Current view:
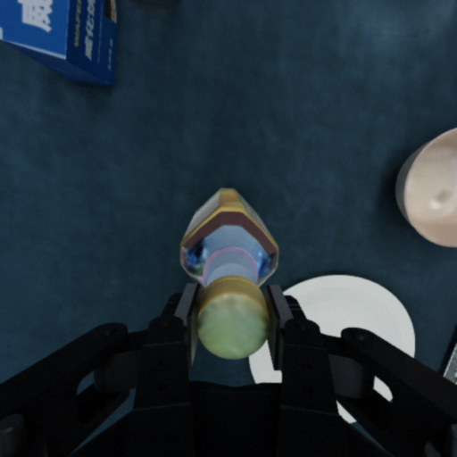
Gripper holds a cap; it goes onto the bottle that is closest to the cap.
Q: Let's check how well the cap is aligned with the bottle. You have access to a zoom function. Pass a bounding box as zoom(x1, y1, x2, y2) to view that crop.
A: zoom(170, 250, 280, 360)
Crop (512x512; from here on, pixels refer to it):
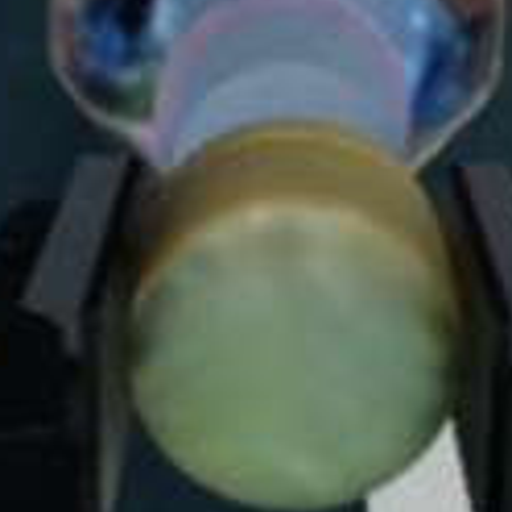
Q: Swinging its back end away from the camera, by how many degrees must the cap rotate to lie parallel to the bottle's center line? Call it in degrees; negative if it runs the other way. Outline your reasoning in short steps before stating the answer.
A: If it were straight, the cap would be seen about 26° from end-on
It's seen about 25° from end-on
Its back end leans 26 - 25 = 1° nearer to the camera, so its leading end points further from the camera
Answer: 1
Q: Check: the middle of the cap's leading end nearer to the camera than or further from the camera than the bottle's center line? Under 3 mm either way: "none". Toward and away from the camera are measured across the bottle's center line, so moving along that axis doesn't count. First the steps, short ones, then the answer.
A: Leading end at (291, 261), bottle at (286, 171)
Gap along the axis ≈ 19.2 mm
Pushed straight on, it lands at (287, 188)
Its miss has a component of 16.9 px further from the camera
Scale that way ≈ 7.95 px/mm
Offset = 16.9 / 7.95 = 2.1 mm
Answer: none
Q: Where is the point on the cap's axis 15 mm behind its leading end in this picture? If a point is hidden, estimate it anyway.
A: (292, 329)
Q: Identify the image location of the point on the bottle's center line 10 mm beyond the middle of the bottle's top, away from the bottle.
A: (287, 206)
